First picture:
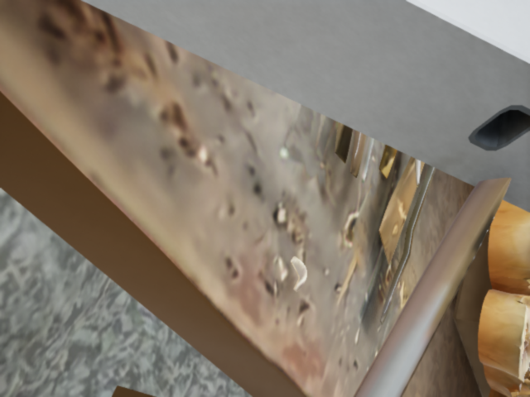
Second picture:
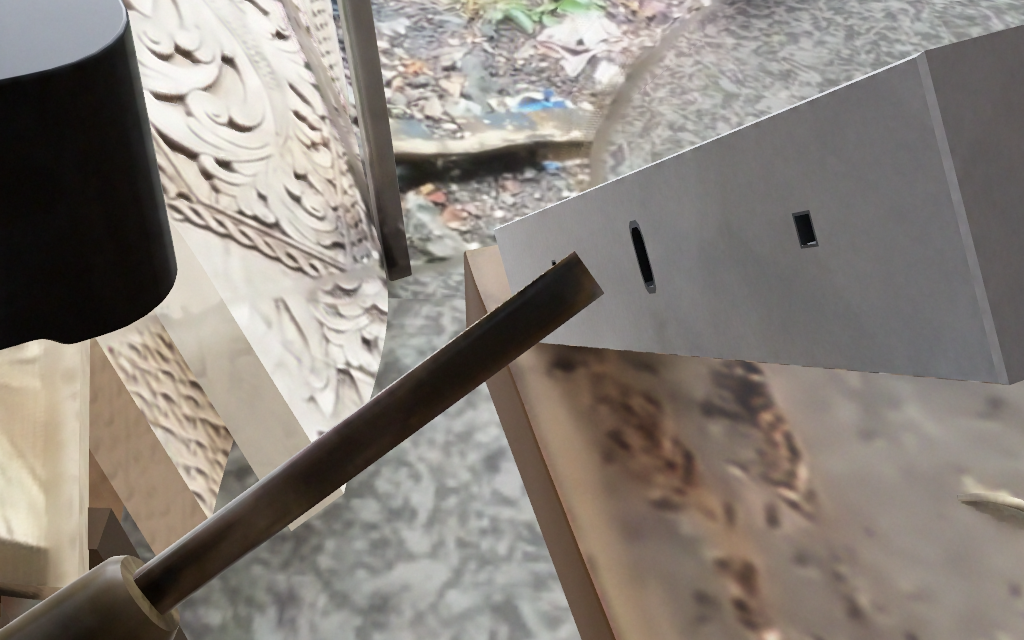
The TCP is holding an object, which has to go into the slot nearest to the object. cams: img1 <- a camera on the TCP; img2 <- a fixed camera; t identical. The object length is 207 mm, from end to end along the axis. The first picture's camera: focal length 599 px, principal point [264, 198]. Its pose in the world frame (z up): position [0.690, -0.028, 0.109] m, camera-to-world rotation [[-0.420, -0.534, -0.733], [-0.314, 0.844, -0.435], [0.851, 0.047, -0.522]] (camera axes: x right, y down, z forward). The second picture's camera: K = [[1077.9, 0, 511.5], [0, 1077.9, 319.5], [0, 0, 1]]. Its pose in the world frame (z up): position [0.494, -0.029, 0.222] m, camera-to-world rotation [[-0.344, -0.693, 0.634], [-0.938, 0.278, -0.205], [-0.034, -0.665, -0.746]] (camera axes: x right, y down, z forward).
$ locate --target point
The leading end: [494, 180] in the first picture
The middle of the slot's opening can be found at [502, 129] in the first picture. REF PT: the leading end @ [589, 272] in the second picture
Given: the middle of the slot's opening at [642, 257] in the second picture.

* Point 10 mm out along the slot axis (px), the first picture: [493, 181]
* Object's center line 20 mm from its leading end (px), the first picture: [431, 295]
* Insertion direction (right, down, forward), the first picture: [0.31, -0.84, 0.44]
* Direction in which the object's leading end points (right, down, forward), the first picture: [0.51, -0.85, 0.12]
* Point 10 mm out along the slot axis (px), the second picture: [588, 272]
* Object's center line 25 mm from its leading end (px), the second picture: [469, 359]
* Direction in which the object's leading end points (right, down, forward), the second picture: [0.81, -0.59, 0.05]
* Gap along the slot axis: 10 mm
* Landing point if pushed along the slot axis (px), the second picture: [642, 256]
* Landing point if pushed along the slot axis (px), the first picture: [503, 129]
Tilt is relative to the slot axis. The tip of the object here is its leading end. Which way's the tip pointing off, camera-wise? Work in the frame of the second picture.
Toward the camera.
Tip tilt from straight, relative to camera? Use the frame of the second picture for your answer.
9° toward the camera.
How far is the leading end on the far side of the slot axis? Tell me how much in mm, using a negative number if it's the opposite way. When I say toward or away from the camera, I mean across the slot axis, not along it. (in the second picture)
0
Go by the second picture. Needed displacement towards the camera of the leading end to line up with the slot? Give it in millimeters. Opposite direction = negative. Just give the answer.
0
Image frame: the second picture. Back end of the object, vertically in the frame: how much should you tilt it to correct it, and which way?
20°, up
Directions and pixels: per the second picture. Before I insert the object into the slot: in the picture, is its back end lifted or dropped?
Dropped
